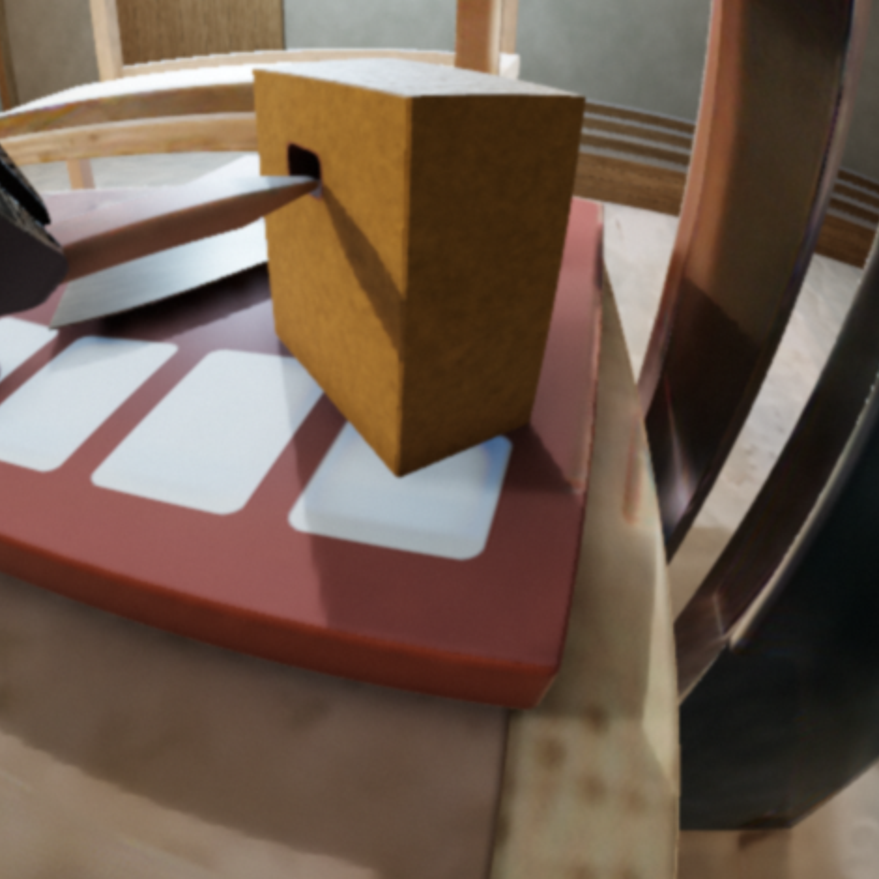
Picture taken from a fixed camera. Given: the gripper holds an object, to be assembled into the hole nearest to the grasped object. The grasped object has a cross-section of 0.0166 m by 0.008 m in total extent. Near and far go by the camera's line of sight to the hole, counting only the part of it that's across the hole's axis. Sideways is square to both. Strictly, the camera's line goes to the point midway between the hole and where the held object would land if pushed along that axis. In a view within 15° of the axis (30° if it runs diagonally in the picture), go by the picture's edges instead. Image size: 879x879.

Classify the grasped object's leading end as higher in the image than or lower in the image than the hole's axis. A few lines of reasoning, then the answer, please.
Leading end at [316, 181], hole at [303, 169]
Gap along the axis ≈ 0.6 mm
Pushed straight in, it lands at [319, 181]
Its miss has a component of 14.3 px down in the image
Scale that way ≈ 4.09 px/mm
Offset = 14.3 / 4.09 = 3.5 mm
So: lower

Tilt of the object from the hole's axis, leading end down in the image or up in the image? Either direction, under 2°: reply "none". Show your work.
Leading end at [316, 181]
50 mm back along its center line: [103, 237]
If it were straight, that would be at [100, 232]
The difference has a component of 5.5 px down in the image
At about 4.75 px/mm, that's 5.5 / 4.75 = 1.2 mm
Its back end leans asin(1.2 / 50) = 1° that way, so its leading end points up in the image
So: none

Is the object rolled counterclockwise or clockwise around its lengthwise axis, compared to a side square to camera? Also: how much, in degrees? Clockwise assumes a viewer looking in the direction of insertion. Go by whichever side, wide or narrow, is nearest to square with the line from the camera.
clockwise, 24°

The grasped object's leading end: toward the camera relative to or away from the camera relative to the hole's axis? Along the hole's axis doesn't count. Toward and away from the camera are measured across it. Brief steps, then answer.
Leading end at [316, 181], hole at [303, 169]
Gap along the axis ≈ 0.6 mm
Pushed straight in, it lands at [319, 181]
Its miss has a component of 13.4 px toward the camera
Scale that way ≈ 1.64 px/mm
Offset = 13.4 / 1.64 = 8.2 mm
So: toward

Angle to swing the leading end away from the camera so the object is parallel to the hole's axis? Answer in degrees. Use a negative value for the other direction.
-5

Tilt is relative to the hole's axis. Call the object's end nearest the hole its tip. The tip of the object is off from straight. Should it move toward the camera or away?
toward

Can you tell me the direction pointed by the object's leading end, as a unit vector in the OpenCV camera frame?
[0.83, -0.37, 0.42]

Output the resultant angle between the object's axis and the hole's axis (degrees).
5°
